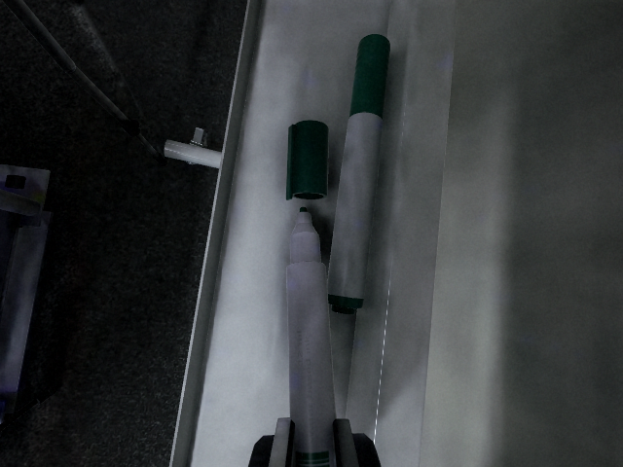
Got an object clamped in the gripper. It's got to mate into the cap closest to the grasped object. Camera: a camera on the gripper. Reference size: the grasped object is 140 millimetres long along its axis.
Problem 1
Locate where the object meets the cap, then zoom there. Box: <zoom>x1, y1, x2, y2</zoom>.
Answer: <zoom>250, 170, 350, 270</zoom>
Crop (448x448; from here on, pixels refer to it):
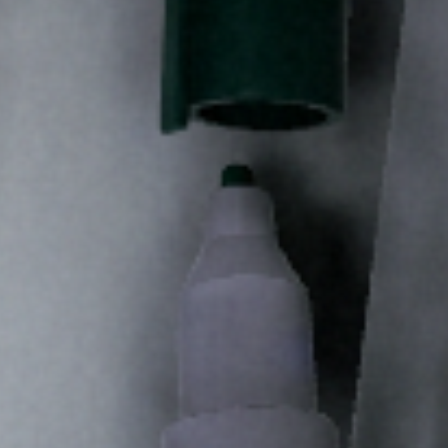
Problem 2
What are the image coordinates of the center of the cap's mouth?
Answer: (262, 115)
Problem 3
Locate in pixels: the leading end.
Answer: (236, 166)
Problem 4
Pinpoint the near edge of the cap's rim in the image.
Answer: (263, 101)
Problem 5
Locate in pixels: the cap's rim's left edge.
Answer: (196, 113)
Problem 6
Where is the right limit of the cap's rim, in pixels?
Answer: (329, 118)
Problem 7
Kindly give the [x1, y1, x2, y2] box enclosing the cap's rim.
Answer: [197, 101, 328, 129]
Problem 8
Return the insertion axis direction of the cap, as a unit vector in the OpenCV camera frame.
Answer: [0.03, -1.00, 0.08]
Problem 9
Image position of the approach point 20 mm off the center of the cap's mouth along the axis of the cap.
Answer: (256, 305)
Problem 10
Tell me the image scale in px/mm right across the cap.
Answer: 9.5
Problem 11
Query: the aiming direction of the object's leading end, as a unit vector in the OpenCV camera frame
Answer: [-0.05, -0.91, 0.40]
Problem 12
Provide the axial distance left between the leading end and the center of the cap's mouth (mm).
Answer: 4.7
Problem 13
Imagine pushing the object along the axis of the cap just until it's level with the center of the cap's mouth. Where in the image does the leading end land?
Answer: (237, 123)
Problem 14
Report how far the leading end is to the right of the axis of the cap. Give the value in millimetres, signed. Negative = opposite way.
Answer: -2.6
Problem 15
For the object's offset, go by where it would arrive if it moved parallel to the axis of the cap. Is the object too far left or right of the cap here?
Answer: left
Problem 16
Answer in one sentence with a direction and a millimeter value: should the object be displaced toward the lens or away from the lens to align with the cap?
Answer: It should be displaced 4.4 mm toward the lens.
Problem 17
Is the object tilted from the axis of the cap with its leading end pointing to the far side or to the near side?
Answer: Far side
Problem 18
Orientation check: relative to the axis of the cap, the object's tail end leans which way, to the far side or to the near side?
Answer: Near side
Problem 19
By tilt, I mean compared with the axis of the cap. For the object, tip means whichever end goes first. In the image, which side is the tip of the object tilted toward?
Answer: Left
